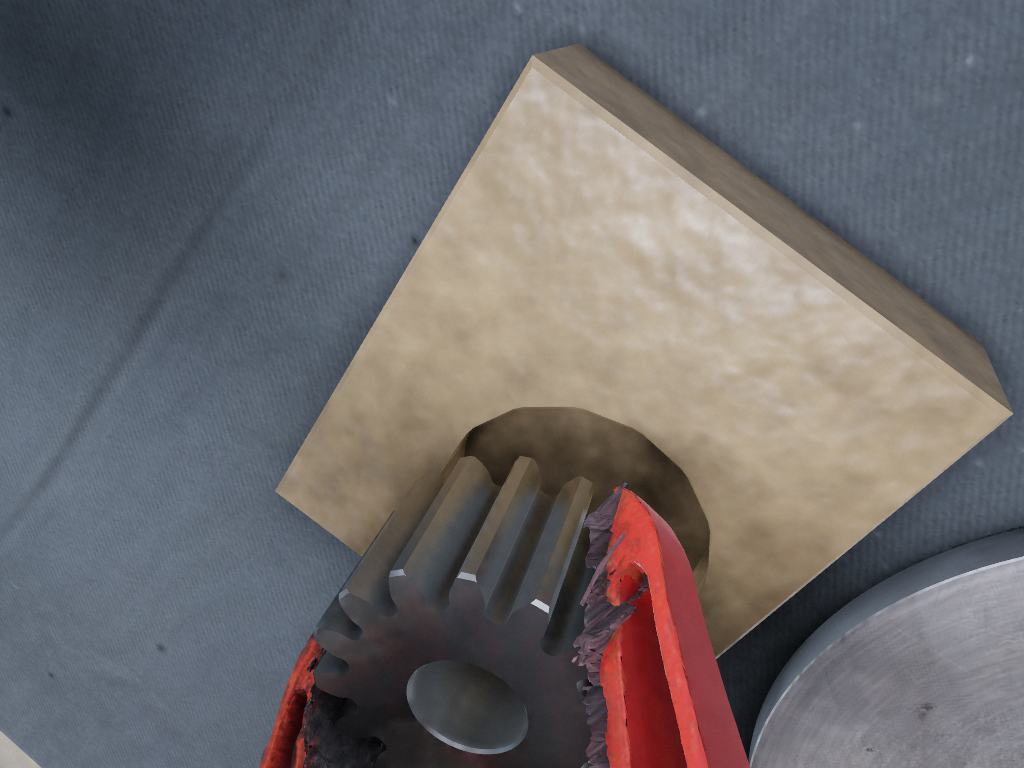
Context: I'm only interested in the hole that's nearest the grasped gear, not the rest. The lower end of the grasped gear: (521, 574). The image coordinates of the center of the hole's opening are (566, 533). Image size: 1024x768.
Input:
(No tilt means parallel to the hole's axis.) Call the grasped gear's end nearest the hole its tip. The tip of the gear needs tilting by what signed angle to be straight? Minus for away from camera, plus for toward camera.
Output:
-2°

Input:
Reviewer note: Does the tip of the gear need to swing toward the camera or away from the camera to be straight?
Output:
The tip needs to swing 2° away from the camera.

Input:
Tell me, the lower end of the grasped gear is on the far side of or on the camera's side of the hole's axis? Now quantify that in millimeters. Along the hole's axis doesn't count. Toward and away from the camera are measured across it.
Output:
3.1 mm to the far side

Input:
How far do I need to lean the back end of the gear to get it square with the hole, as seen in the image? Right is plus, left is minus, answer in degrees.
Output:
-3°

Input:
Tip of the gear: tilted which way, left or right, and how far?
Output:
3° to the left

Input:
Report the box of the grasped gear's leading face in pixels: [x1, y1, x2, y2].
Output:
[389, 453, 664, 681]

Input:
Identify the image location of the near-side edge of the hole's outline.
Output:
(621, 422)

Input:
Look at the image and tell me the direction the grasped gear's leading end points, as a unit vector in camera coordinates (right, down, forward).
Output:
[0.28, -0.46, 0.84]

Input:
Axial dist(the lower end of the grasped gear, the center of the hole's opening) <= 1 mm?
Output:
no

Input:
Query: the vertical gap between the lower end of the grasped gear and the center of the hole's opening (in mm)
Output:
9.8

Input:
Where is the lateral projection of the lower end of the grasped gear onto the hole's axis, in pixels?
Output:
(549, 570)

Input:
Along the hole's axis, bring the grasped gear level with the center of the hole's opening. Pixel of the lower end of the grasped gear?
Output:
(540, 537)

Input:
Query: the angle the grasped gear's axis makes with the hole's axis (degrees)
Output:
4
